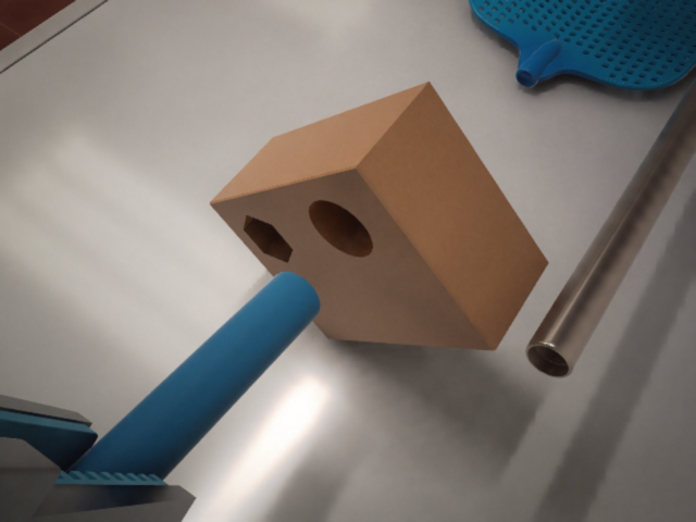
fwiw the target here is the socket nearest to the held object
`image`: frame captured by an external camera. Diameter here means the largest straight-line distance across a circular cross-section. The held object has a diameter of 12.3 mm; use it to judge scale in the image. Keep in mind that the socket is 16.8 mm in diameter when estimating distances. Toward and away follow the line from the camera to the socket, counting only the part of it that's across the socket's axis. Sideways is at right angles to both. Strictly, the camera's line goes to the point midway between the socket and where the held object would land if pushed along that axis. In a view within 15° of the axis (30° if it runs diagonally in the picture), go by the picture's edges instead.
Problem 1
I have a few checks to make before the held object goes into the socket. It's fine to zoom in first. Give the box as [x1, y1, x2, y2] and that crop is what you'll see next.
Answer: [40, 80, 450, 490]
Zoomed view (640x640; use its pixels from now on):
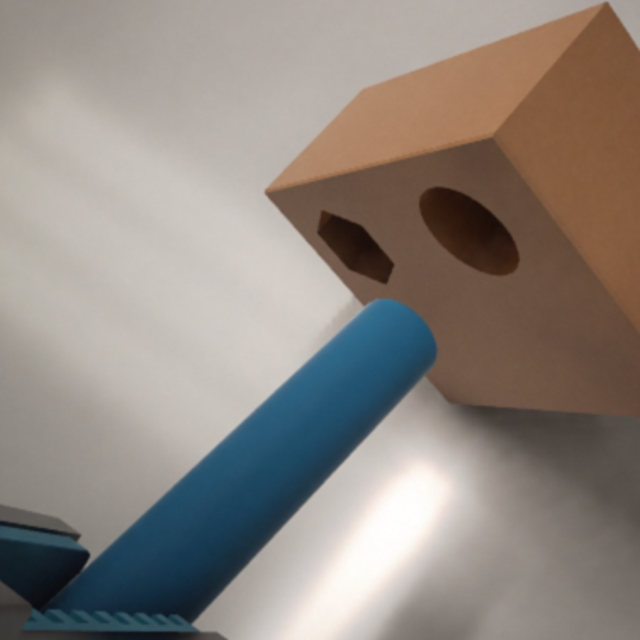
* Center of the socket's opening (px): (468, 232)
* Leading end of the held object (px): (401, 334)
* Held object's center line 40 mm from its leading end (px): (198, 537)
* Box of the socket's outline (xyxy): [419, 186, 518, 275]
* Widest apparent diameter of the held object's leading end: 90 px
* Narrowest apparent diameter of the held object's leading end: 54 px
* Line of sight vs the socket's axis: 61°
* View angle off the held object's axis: 53°
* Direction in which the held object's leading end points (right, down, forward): [0.52, -0.54, 0.66]
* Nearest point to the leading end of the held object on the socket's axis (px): (397, 318)
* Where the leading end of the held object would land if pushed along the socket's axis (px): (470, 250)
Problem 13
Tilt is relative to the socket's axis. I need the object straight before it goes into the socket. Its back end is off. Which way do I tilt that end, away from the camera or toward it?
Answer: Away from the camera.
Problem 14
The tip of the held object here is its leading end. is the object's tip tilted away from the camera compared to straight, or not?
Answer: yes
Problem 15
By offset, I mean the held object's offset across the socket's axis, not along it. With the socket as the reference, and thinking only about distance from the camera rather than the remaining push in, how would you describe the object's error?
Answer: Further from the camera than the target
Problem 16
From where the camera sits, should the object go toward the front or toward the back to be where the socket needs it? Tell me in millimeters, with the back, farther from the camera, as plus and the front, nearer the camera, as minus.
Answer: -3.7 mm
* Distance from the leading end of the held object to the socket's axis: 4.1 mm
